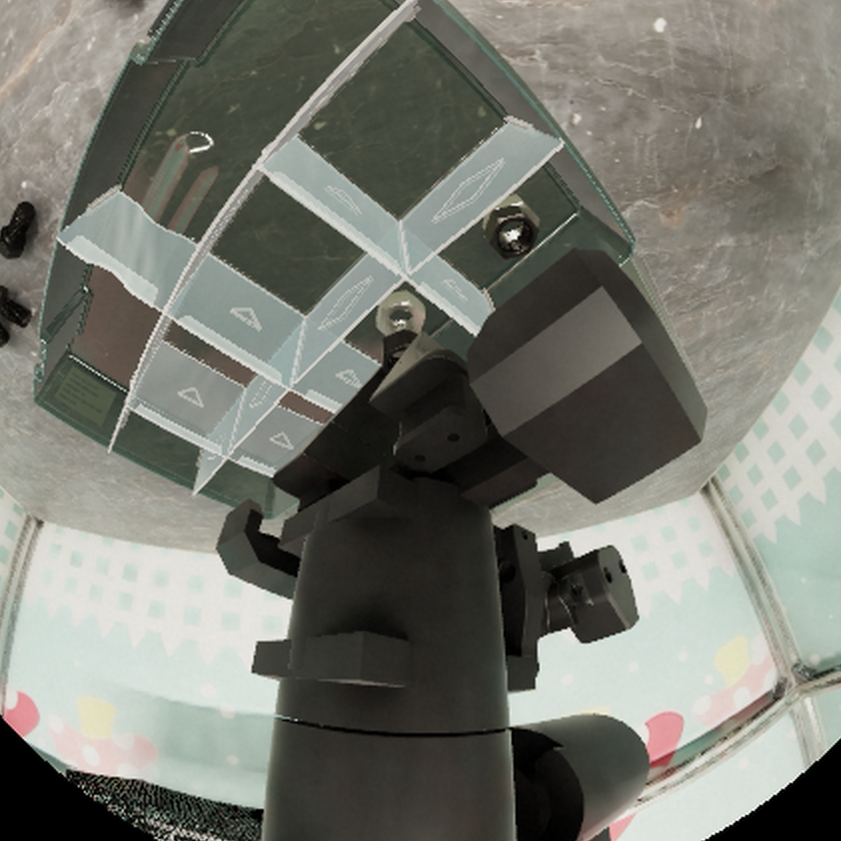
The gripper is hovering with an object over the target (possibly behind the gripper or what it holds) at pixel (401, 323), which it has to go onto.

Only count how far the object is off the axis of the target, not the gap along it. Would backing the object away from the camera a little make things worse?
Yes
